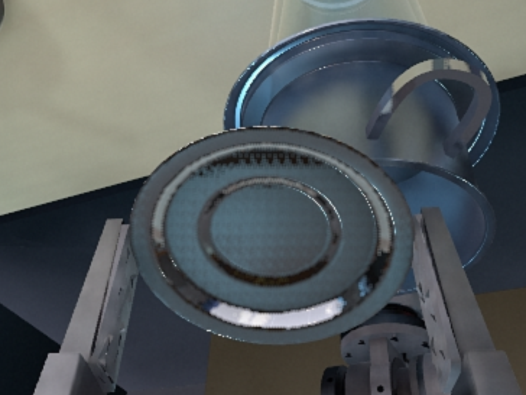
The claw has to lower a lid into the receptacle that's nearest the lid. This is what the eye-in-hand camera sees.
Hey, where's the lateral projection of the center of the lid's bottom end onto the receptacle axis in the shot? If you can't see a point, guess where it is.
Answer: x=371, y=265
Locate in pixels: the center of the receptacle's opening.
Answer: x=368, y=239
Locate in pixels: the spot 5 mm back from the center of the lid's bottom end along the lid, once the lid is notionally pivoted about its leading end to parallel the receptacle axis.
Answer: x=268, y=246
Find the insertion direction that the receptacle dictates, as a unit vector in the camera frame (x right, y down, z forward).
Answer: [0.09, -0.69, 0.71]
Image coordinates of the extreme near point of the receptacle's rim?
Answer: x=372, y=166
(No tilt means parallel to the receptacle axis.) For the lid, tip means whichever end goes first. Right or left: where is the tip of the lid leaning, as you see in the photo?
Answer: left
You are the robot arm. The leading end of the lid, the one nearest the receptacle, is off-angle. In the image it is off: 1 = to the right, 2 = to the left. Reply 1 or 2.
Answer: 2
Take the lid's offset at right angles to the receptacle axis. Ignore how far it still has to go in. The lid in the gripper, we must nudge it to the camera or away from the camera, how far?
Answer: Away from the camera, 18 mm.
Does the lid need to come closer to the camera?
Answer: No.
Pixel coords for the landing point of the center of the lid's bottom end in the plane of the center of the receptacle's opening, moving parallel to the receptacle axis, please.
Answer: x=270, y=203
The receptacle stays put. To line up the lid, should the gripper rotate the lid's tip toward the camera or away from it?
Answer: Rotate the tip 14° toward the camera.
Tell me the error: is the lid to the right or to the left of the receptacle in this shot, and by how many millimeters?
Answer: To the left, 28 millimeters
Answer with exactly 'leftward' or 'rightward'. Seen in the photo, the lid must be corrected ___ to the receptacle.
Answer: rightward
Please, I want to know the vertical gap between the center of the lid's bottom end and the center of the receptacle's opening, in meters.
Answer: 0.009 m
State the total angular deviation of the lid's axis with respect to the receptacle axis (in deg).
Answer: 14°
